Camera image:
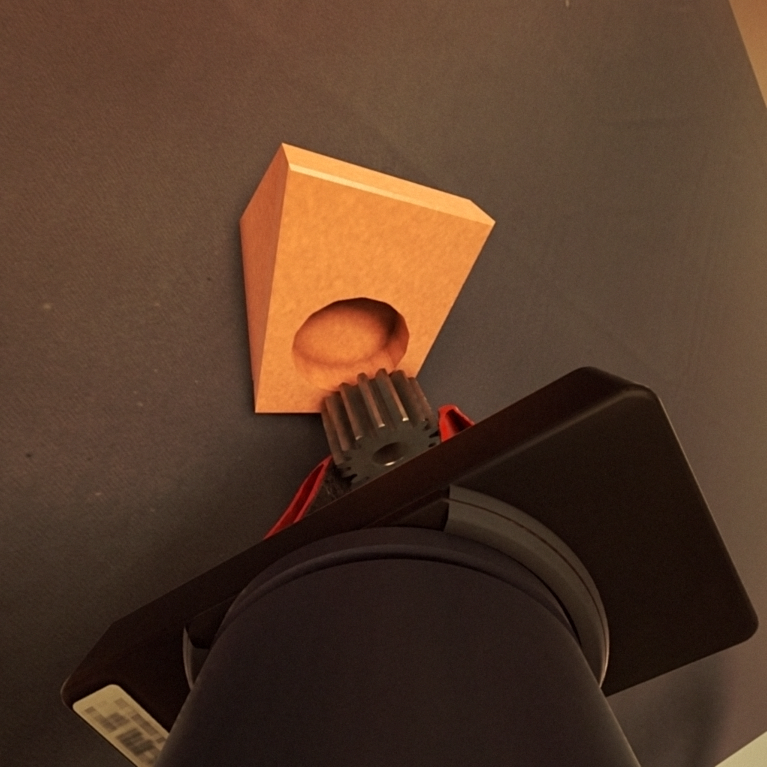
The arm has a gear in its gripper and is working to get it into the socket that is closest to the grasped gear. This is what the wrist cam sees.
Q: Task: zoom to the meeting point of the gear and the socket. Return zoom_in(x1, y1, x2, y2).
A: zoom_in(220, 250, 520, 550)
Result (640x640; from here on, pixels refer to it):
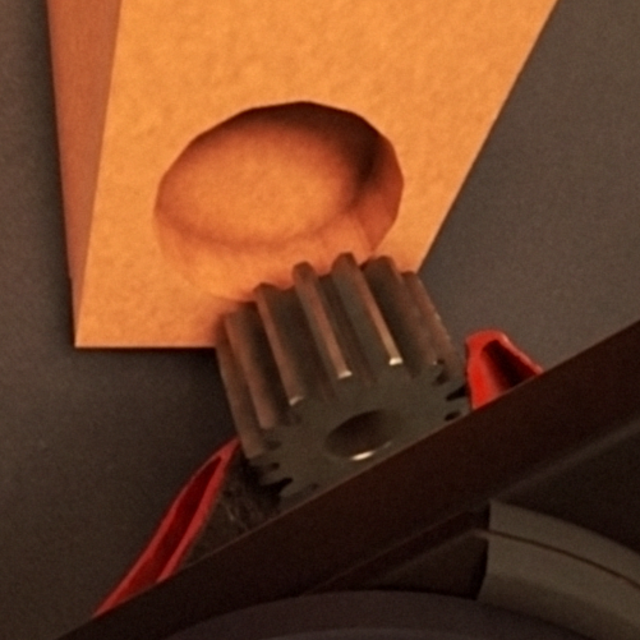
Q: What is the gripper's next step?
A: Tilt the gear's tail end 2.1 degrees to the left and 2.9 degrees toward the viewer, pivoting on its leading end. Move the gear 29.8 mm toward the viewer. Then guide it straight in.
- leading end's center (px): (322, 328)
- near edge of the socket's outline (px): (247, 109)
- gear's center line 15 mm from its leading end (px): (346, 389)
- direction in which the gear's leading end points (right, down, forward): [-0.32, -0.72, 0.62]
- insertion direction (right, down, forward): [-0.27, -0.70, 0.66]
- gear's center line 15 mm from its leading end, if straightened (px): (343, 388)
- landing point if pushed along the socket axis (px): (319, 318)
